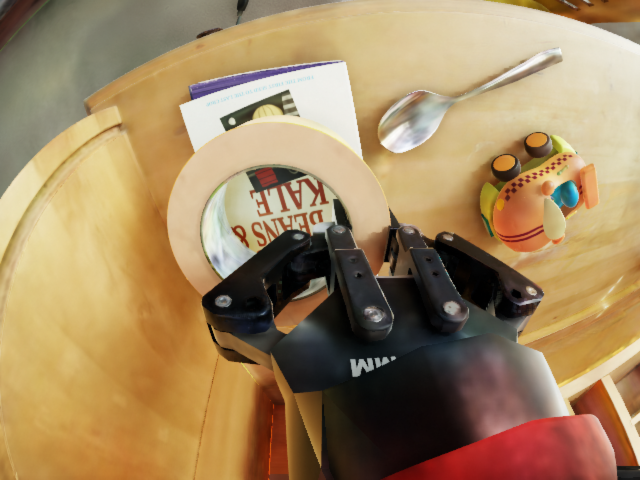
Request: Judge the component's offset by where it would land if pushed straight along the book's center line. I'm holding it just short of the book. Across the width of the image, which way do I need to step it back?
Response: To the right.
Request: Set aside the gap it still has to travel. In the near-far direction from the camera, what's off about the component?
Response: It's too near the camera.
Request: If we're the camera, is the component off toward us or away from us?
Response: toward us
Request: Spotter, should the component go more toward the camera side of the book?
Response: No
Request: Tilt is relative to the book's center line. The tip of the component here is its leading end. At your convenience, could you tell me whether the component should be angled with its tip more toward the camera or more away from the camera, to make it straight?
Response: Toward
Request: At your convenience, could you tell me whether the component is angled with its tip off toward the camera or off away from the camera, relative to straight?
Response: Away
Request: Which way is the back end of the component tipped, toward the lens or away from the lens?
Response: Toward the lens
